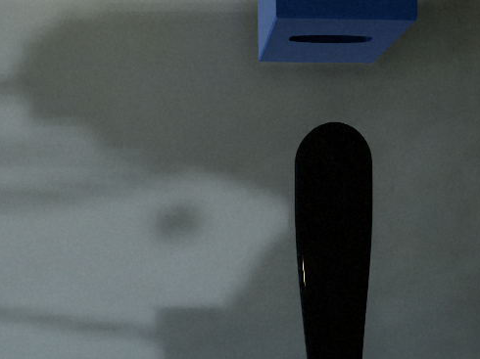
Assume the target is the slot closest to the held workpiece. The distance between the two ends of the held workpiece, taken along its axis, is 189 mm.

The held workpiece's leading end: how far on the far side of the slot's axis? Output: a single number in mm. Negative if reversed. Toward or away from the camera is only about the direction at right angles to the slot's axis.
-12.1

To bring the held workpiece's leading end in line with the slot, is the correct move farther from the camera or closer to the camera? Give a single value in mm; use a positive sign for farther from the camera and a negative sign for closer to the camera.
12.1

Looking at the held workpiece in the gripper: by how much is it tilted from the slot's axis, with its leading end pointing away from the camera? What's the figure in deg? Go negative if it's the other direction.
-4.7
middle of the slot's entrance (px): (330, 39)
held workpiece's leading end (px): (333, 122)
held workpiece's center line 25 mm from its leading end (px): (332, 224)
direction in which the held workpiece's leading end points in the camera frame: [-0.01, -0.99, -0.14]
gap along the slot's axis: 24.1 mm
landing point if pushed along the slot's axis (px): (333, 21)
